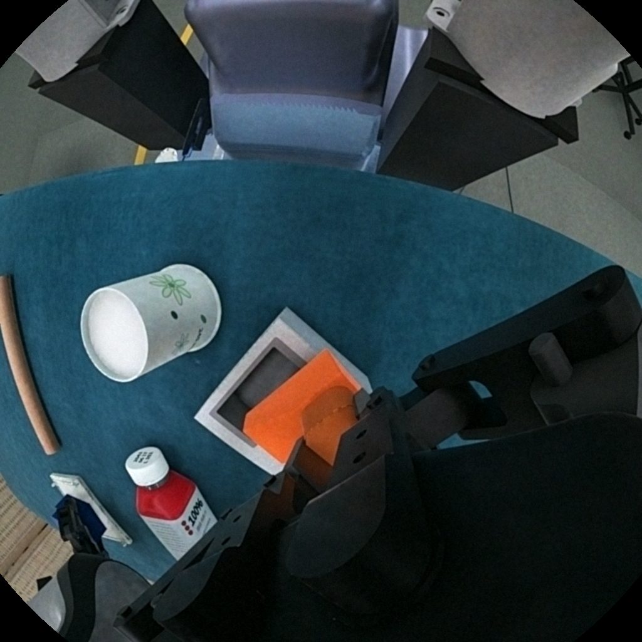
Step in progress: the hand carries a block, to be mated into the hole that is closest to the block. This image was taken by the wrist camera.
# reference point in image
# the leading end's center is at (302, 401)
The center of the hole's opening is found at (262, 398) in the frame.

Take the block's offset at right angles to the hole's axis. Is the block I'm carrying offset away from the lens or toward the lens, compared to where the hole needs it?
It's offset toward the lens.
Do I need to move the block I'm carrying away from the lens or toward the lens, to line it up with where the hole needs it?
I need to move it away from the lens.
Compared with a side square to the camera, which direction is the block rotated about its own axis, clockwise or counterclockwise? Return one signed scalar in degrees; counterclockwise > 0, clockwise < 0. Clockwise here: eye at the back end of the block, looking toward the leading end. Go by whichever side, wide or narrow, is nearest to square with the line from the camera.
31
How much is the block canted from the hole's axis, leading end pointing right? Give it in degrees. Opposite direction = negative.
-8
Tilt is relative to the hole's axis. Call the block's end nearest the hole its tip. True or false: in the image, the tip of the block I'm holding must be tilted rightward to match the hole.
True
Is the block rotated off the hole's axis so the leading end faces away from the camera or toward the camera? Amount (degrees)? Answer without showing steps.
4° away
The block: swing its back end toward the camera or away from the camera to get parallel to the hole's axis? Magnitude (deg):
4° away
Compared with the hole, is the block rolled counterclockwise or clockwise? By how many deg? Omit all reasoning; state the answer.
8° clockwise
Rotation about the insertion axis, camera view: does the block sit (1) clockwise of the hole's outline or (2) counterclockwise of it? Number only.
1
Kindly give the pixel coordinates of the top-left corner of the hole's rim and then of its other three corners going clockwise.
(273, 346), (316, 381), (254, 441), (215, 411)
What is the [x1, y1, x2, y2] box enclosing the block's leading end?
[245, 347, 359, 446]
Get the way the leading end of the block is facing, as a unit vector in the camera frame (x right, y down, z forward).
[-0.15, -0.18, 0.97]
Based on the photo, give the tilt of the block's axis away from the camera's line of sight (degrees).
27
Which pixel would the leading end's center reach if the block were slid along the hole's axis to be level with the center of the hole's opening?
(303, 390)
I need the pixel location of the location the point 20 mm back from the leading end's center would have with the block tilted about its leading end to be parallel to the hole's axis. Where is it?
(299, 419)
